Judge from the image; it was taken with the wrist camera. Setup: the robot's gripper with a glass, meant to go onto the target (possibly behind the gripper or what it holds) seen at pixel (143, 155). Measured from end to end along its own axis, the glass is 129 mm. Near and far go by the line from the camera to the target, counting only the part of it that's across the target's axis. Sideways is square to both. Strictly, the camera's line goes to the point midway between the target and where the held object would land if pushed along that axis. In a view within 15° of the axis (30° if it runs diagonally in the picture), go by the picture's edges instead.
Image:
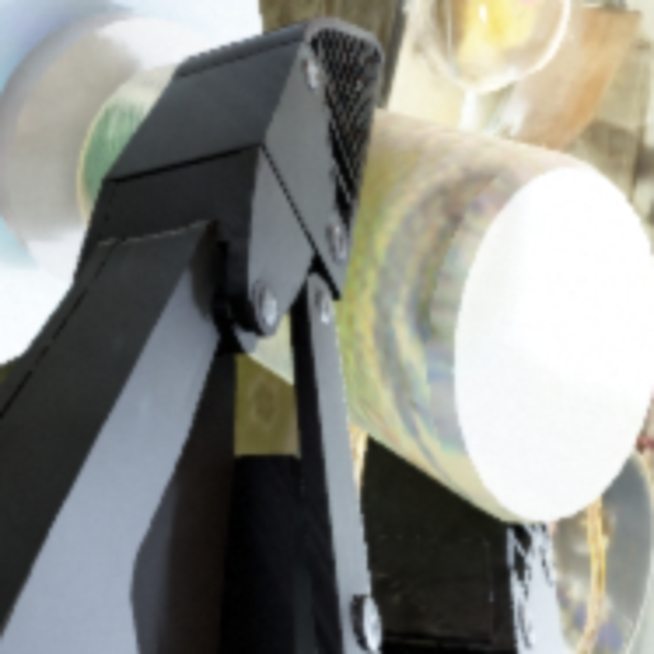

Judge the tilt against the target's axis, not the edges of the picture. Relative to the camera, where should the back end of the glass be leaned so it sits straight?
Away from the camera
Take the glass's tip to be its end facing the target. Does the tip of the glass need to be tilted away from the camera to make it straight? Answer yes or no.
no
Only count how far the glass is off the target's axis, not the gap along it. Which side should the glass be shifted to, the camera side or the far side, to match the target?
The far side, 2.3 mm.
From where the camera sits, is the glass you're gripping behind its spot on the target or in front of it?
In front
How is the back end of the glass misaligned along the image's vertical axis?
Tilted up
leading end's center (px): [177, 170]
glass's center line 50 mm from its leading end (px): [270, 210]
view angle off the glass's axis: 31 degrees
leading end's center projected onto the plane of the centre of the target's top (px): [139, 149]
